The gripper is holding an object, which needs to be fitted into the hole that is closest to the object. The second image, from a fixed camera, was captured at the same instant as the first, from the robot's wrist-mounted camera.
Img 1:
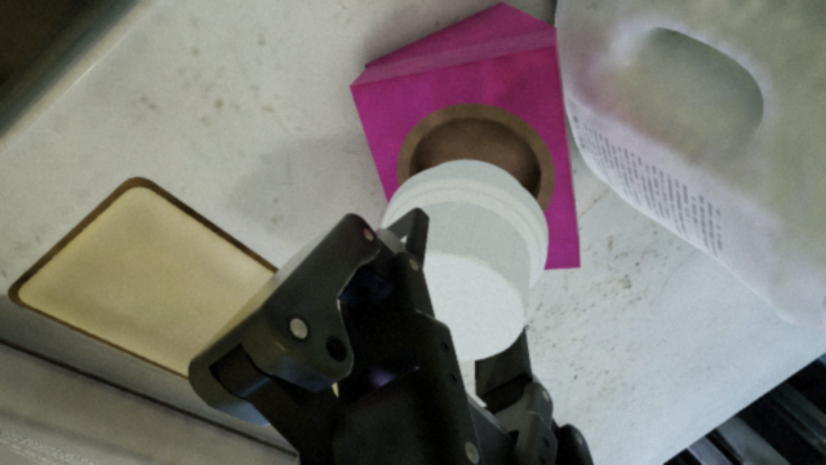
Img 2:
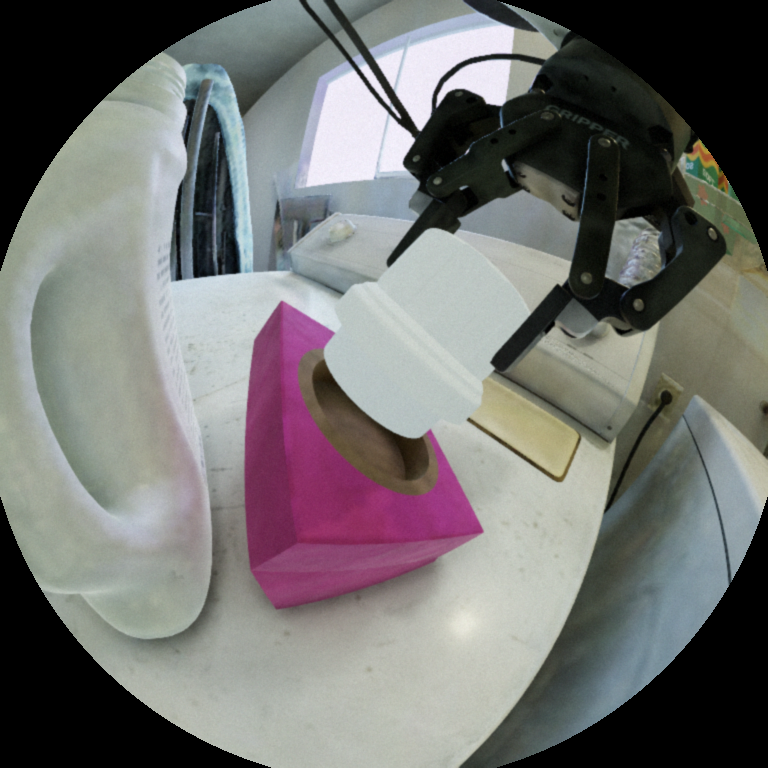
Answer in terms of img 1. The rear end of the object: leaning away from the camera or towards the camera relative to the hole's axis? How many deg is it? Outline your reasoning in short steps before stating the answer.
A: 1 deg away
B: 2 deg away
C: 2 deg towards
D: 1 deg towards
If it were straight, the object would be seen about 34° from end-on
It's seen about 36° from end-on
Its rear end leans 36 - 34 = 2° away from the camera, so its leading end points towards the camera
Final answer: B

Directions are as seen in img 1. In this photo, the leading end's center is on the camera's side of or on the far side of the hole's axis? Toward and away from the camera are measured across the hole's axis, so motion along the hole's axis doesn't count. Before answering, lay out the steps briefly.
Img 1: leading end at (469, 213), hole at (473, 179)
Img 2: leading end at (377, 387), hole at (376, 414)
Let g be the gap along the axis, d the offset away from img 1's camera, and s the offset to the right in img 1
s ≈ 2.5 mm
In img 1 it looks 15.7 mm out along the axis: 0.5 g + 0.87 d - 0.01 s = 15.7
In img 2 it looks 8.2 mm out along the axis: 0.91 g + 0.39 d - 0.15 s = 8.2
Solving: g = 2.2 mm, d = 16.8 mm
Final answer: Far side
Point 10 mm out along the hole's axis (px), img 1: (469, 190)
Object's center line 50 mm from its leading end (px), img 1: (452, 285)
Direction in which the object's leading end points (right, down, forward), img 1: [0.22, -0.60, 0.77]
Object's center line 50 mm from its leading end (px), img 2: (456, 302)
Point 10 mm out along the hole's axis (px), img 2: (393, 397)
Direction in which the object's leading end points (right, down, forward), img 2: [-0.66, 0.69, 0.30]
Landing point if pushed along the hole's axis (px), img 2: (373, 390)
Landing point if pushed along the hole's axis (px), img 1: (469, 210)

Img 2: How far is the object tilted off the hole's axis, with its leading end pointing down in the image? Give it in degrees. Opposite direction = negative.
+2

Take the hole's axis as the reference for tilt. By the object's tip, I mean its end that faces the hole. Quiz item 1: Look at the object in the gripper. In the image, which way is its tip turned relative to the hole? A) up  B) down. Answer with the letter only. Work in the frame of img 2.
B
